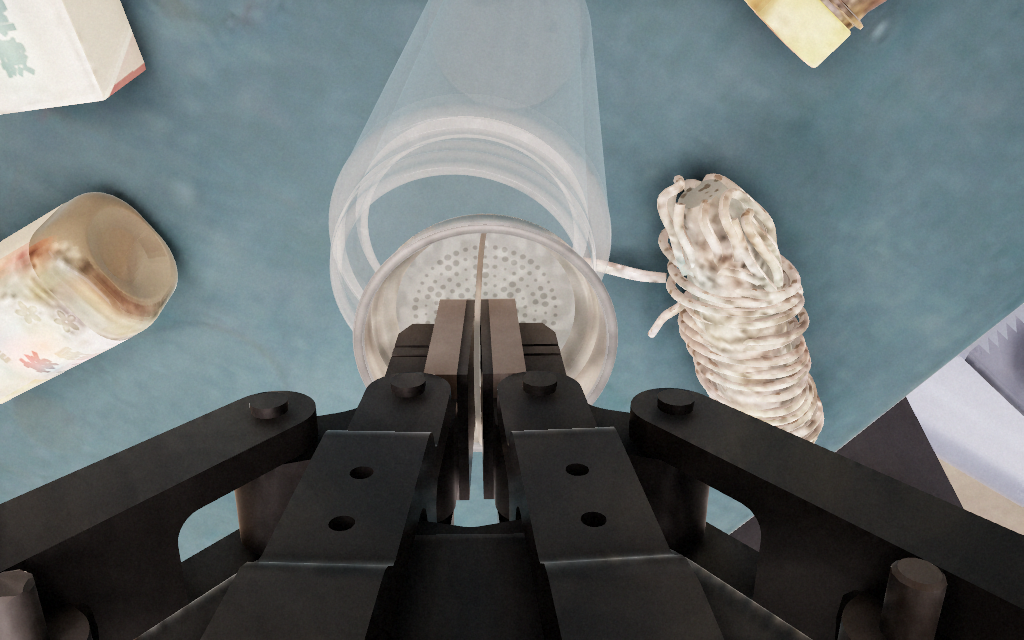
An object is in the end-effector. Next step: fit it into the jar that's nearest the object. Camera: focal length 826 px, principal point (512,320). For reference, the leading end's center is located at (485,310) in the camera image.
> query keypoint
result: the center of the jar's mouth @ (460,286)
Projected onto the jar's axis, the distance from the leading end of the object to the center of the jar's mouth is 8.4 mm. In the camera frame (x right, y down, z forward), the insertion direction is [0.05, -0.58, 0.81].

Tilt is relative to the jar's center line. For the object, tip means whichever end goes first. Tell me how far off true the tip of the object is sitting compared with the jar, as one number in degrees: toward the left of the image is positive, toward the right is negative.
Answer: 4°

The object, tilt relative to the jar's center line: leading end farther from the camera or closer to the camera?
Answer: farther

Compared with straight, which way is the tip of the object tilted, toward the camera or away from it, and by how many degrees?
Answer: Away from the camera, 8°

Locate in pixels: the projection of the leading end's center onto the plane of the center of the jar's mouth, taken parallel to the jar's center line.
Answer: (488,289)
